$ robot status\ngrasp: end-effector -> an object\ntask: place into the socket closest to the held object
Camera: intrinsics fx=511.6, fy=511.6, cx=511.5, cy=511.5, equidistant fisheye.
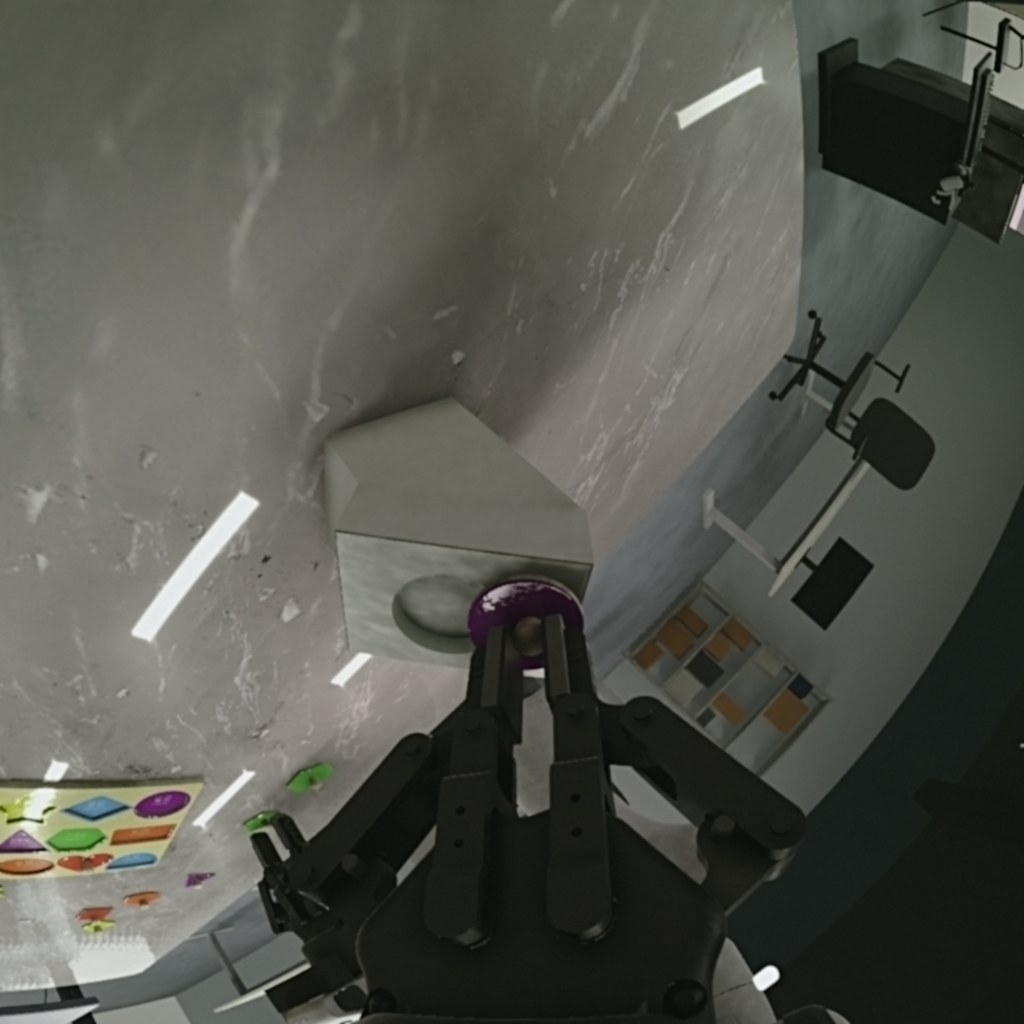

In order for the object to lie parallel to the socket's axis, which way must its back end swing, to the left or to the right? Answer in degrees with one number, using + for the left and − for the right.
-2

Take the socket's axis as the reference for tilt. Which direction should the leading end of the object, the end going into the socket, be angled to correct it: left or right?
left

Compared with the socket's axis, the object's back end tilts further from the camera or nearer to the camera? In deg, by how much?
Nearer, 9 degrees

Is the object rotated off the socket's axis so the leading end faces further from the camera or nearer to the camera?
Further

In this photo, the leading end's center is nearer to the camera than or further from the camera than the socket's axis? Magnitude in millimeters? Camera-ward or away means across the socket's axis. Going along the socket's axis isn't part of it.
Nearer, 5 mm

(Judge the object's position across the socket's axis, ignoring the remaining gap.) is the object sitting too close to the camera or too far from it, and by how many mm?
too close to the camera, 5 mm

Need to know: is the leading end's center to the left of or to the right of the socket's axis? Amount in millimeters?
Right, 29 mm

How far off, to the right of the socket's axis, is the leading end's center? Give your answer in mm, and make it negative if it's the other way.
29
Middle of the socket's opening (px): (447, 617)
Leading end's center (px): (525, 622)
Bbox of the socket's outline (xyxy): [391, 574, 505, 654]
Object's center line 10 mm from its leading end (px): (525, 639)
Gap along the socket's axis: 4 mm
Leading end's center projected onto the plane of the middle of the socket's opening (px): (525, 615)
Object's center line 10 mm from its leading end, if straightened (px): (525, 642)
